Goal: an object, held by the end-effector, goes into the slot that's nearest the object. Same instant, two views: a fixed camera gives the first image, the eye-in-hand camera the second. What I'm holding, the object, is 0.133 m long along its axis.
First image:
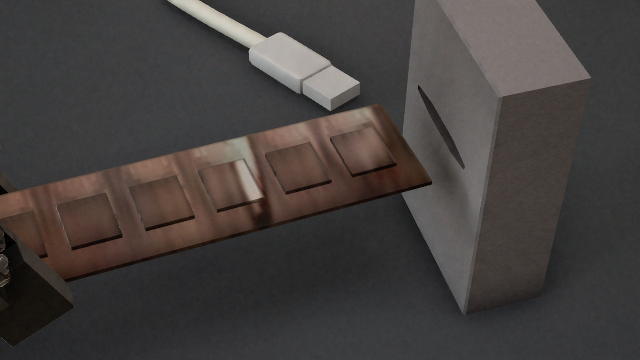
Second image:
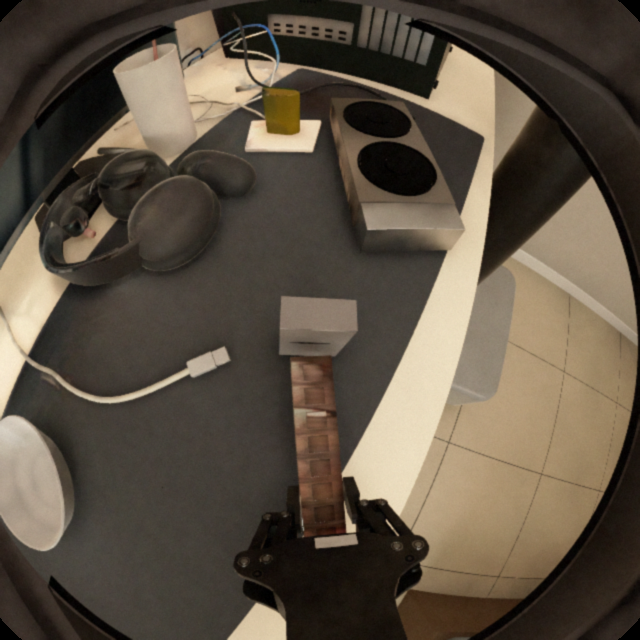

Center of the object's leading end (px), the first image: (405, 142)
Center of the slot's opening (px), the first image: (440, 126)
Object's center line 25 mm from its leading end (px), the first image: (305, 168)
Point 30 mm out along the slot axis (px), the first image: (316, 152)
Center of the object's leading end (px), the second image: (310, 356)
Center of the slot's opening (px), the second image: (310, 343)
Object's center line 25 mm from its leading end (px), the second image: (313, 393)
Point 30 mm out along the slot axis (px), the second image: (310, 387)
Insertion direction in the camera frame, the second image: [0.00, -0.95, 0.32]
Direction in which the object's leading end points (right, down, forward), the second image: [-0.08, -0.94, 0.34]
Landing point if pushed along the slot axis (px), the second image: (310, 344)
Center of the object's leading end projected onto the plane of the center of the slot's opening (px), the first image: (440, 135)

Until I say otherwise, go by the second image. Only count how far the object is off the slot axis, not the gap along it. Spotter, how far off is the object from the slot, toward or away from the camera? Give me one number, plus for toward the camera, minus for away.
-2.5 mm

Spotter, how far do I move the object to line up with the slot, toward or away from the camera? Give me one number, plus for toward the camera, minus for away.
+2.5 mm

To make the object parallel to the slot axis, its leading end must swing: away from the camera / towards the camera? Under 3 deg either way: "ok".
ok

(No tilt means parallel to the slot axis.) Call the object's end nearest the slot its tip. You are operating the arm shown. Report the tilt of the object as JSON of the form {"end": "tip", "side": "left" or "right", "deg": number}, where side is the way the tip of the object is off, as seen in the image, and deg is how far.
{"end": "tip", "side": "left", "deg": 4}

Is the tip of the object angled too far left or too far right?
Too far left

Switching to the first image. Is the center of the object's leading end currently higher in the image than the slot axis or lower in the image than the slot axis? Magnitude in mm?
2.0 mm lower

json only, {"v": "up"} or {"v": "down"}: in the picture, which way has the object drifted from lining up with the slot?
{"v": "down"}
